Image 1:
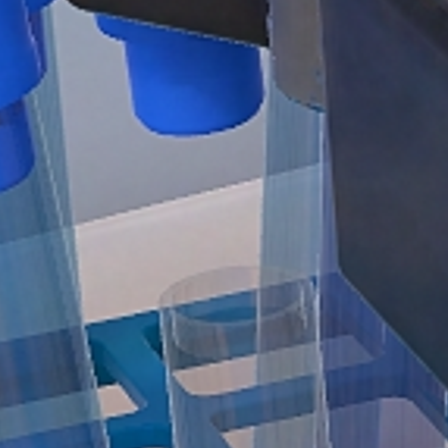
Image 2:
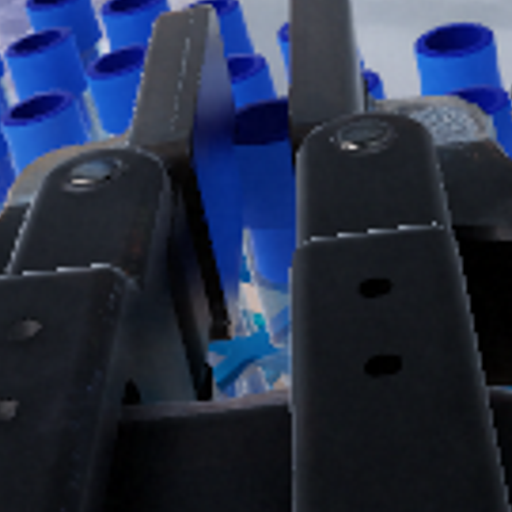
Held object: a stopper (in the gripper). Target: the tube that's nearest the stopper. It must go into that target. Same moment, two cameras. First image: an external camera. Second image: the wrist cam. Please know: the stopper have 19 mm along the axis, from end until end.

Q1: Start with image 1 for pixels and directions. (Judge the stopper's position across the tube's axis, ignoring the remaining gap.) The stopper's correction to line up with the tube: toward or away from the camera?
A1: Toward

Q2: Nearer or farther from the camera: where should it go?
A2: nearer

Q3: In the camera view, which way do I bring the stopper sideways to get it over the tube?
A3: To the right

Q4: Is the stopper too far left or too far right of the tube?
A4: left
